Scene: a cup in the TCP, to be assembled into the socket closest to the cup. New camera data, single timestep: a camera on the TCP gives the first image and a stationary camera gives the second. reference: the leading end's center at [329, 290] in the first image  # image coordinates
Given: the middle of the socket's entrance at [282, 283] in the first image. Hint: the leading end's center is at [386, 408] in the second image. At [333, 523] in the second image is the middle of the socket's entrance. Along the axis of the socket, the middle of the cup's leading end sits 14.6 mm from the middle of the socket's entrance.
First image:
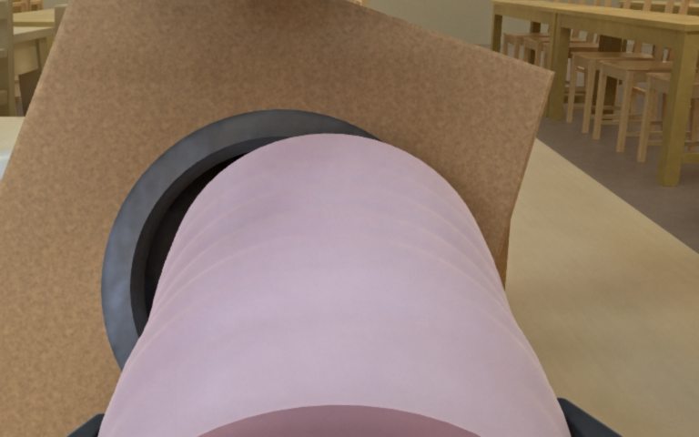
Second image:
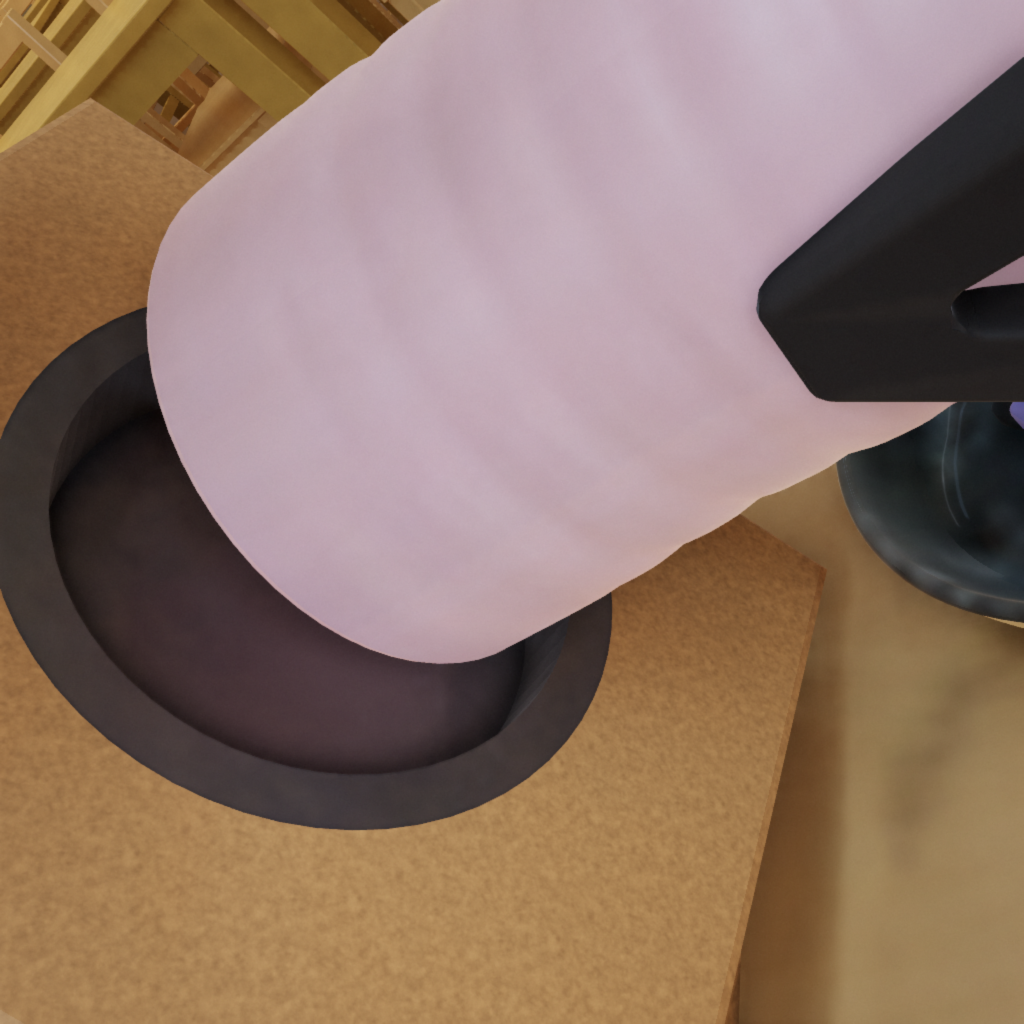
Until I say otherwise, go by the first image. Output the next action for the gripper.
Swing the cup's back end 3.1° to the right and 21.9° toward the top of the picture, pivoting on its leading end. Move the cup 11.8 mm to the left and 1.4 mm toward the top of the picture. Then guide it straight in.
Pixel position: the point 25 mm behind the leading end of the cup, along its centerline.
[327, 336]
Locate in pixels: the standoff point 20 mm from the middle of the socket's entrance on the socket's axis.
[280, 284]
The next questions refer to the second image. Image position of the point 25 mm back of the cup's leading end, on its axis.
[508, 328]
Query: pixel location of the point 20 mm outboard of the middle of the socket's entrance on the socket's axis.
[377, 441]
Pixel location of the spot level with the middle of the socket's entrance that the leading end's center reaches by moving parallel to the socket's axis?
[355, 467]
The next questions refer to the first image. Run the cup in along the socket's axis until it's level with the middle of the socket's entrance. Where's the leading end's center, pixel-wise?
[327, 289]
